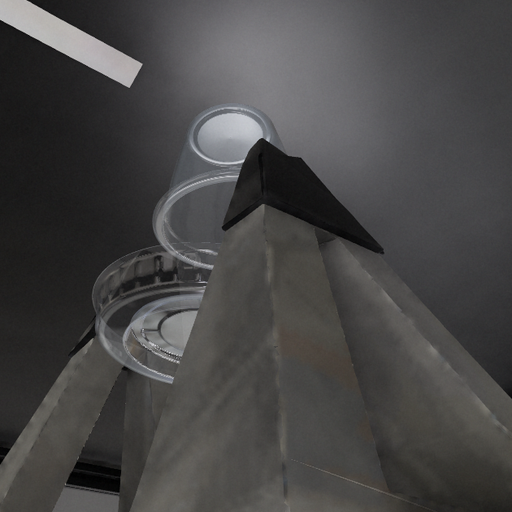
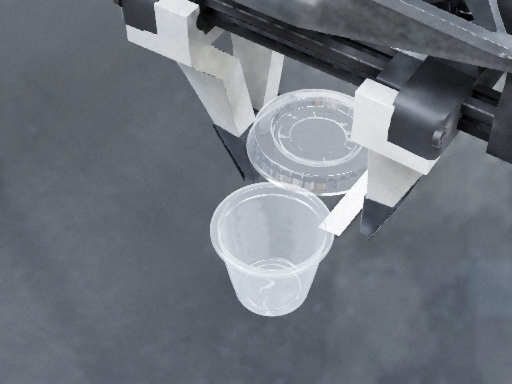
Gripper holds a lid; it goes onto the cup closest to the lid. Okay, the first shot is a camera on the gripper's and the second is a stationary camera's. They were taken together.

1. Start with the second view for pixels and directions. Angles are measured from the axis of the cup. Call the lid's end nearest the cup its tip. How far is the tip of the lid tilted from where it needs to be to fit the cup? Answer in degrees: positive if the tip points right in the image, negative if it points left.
-2°
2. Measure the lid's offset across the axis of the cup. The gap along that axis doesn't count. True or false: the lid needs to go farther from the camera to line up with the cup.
False
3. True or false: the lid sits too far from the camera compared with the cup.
True
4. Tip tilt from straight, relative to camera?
3° toward the camera.
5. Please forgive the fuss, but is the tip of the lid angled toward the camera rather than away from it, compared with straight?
Yes
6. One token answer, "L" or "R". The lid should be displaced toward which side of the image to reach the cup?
L
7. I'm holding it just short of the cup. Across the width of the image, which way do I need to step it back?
To the left.
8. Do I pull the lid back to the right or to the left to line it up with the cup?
left
